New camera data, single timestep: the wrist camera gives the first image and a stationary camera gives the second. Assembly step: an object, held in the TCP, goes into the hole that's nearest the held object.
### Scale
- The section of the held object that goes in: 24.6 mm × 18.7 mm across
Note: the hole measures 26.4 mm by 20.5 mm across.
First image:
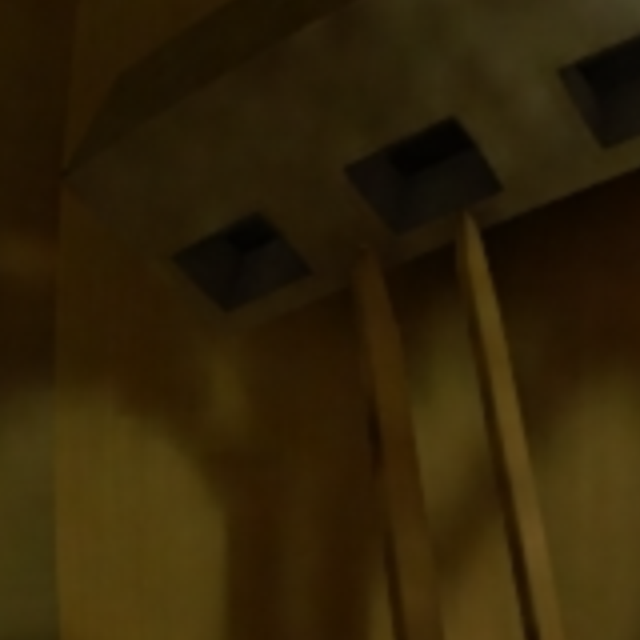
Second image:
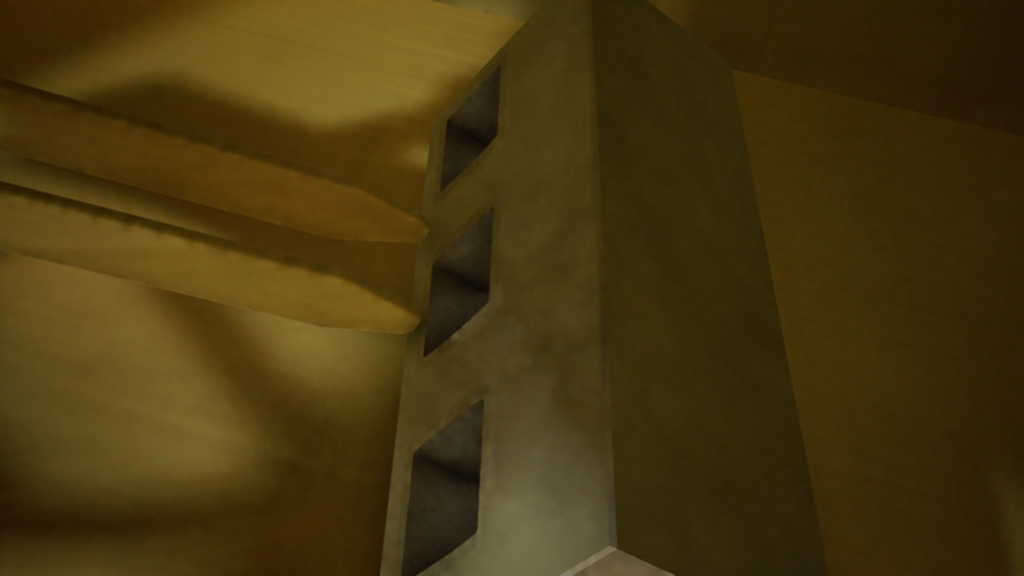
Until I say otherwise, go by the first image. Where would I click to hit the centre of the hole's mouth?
(423, 178)
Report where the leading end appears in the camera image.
(415, 235)
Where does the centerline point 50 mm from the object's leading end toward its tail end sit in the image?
(451, 452)
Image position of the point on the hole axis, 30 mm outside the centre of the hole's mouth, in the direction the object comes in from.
(412, 281)
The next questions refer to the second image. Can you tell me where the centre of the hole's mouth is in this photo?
(458, 281)
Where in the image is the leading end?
(421, 275)
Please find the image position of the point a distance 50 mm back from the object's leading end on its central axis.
(169, 209)
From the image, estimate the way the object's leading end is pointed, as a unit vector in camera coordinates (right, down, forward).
[0.91, 0.24, 0.33]
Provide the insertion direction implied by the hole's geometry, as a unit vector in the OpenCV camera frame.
[0.78, 0.44, 0.44]
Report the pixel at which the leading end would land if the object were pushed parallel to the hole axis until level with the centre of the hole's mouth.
(430, 280)
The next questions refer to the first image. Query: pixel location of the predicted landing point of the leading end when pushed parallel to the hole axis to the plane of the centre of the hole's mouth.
(416, 228)
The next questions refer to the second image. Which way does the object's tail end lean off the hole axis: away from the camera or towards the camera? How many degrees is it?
Away, 7°
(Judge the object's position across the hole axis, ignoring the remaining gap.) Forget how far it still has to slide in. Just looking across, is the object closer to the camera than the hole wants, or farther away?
farther away
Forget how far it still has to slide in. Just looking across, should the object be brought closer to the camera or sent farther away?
closer
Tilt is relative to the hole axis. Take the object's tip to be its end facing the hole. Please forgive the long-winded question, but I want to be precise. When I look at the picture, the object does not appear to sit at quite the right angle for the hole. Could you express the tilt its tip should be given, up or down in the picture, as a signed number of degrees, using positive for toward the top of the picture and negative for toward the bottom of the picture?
-13°
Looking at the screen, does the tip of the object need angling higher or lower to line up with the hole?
Lower
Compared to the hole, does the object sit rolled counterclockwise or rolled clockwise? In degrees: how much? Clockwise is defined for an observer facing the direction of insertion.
Clockwise, 9°
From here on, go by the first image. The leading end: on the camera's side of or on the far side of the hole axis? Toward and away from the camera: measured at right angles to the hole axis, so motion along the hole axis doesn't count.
Far side
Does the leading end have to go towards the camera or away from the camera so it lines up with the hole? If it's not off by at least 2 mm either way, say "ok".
Towards
